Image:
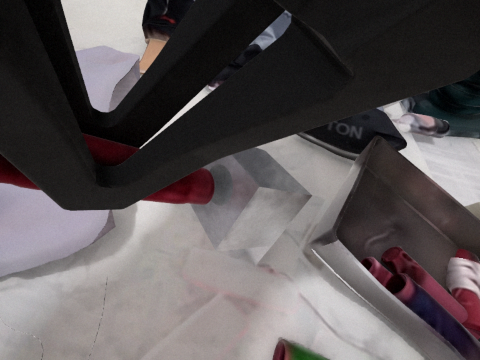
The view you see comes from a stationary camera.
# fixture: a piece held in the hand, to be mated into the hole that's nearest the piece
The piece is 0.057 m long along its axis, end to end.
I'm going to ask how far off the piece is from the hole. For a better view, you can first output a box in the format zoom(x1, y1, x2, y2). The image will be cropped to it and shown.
zoom(160, 130, 260, 230)
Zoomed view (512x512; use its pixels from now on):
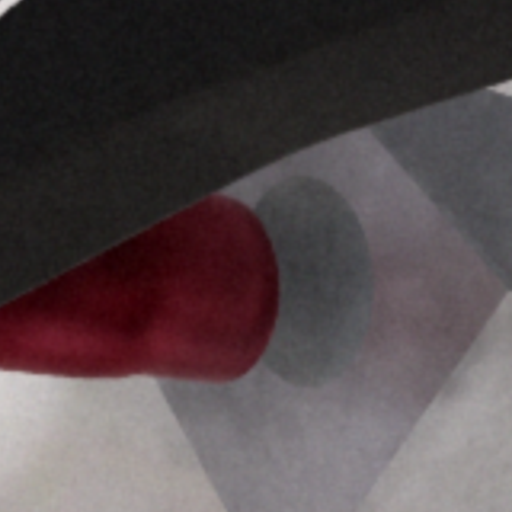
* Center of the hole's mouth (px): (301, 279)
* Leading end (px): (218, 287)
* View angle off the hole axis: 51°
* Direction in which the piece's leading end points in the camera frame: [0.65, 0.16, 0.74]
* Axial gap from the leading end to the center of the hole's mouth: 6 mm
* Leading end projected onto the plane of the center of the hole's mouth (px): (285, 296)
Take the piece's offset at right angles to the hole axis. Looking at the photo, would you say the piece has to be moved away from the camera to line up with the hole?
No
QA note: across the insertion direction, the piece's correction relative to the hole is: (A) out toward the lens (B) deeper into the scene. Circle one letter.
A
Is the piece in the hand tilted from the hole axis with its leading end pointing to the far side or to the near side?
Far side
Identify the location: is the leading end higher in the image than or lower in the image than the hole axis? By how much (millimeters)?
Lower, 1 mm
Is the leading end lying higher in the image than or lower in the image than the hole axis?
Lower
